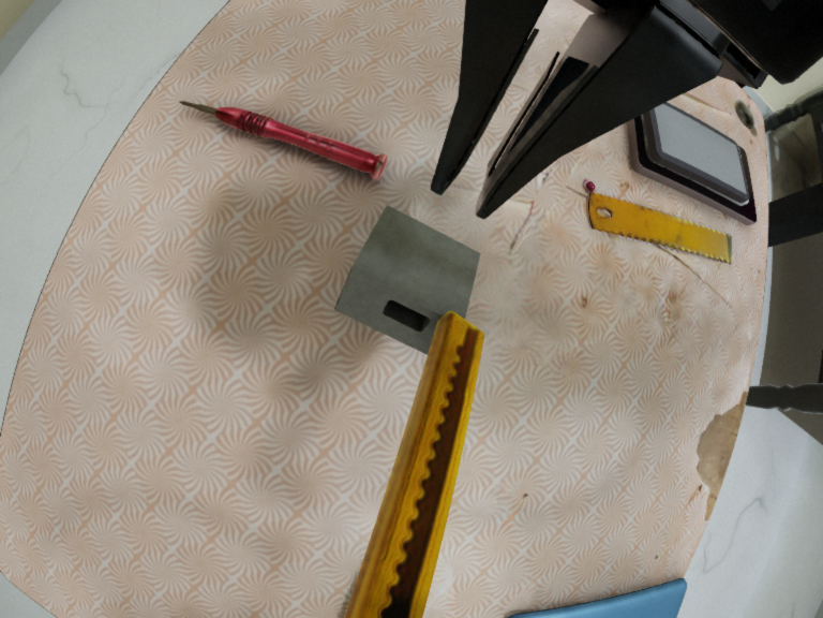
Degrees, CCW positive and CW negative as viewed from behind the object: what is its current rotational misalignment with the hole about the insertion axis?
-10°
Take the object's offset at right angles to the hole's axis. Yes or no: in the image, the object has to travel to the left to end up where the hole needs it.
Yes
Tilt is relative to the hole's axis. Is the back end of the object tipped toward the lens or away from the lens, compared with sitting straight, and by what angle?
Toward the lens, 5°
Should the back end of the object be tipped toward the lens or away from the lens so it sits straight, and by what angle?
Away from the lens, 5°
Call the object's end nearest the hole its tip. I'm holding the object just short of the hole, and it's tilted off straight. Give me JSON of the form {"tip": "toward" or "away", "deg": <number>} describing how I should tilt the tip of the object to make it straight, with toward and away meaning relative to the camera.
{"tip": "toward", "deg": 5}
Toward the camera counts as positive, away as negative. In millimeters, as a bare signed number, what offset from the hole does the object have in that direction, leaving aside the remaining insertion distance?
5.3
